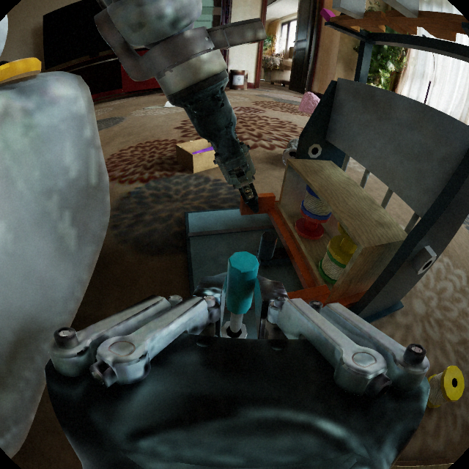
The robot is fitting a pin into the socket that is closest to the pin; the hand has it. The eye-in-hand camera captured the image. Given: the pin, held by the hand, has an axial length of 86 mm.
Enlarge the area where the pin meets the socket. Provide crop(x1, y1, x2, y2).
crop(200, 270, 300, 370)
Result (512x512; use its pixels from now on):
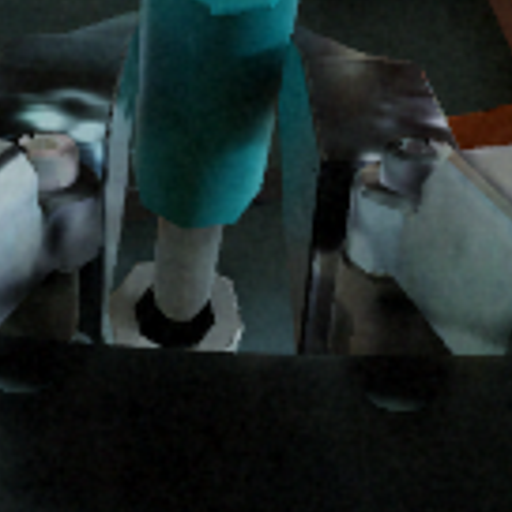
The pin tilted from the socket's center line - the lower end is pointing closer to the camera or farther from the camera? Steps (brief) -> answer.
If it were straight, the pin would be seen about 23° from end-on
It's seen about 28° from end-on
Its top leans 28 - 23 = 5° farther from the camera, so its lower end points closer to the camera
Answer: closer
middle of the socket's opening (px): (174, 314)
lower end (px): (179, 308)
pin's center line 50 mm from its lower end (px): (201, 140)
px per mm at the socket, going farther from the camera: 5.2
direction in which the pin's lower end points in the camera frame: [-0.06, 0.79, 0.61]
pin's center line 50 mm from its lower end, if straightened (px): (200, 167)
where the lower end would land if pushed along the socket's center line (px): (178, 312)
